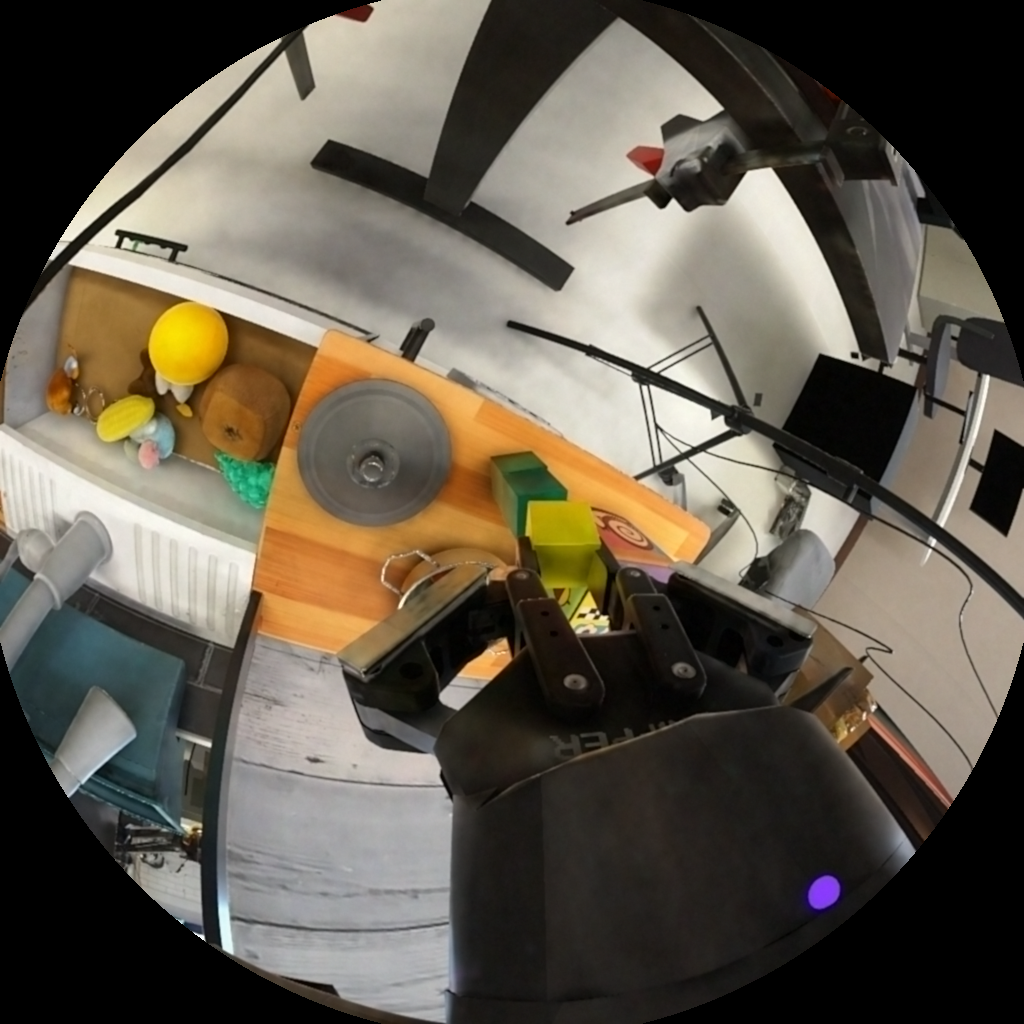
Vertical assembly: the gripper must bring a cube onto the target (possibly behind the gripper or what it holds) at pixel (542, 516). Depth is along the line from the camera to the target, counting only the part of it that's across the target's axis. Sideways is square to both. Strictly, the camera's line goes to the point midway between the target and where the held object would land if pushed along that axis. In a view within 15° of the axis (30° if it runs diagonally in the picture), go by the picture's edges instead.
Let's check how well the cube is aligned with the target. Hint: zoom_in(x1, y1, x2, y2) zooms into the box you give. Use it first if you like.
zoom_in(450, 430, 630, 610)
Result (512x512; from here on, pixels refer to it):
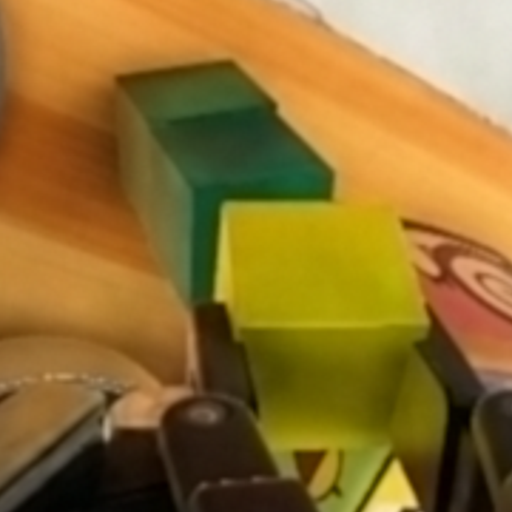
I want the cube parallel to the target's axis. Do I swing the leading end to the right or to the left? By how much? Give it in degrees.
Left, 19 degrees
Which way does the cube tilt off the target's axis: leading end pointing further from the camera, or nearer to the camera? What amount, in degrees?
Nearer, 1 degree
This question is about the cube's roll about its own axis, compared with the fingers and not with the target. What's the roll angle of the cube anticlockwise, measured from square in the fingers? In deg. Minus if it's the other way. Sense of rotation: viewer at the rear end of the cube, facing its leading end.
-1
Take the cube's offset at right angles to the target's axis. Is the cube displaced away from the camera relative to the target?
No
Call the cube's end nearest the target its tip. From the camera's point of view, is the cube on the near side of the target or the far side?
The near side.
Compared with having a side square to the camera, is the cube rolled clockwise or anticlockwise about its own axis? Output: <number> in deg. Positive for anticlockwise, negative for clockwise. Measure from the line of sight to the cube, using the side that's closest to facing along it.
-14
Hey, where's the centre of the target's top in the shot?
(263, 246)
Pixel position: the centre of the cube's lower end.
(300, 268)
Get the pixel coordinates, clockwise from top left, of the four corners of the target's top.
(191, 188), (338, 169), (325, 296), (189, 320)
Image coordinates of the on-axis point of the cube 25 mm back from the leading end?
(318, 376)
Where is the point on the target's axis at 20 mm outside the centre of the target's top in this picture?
(303, 300)
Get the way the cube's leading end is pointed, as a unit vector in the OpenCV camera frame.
[-0.03, -0.66, 0.75]
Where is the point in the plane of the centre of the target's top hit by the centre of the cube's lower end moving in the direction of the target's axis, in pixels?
(258, 214)
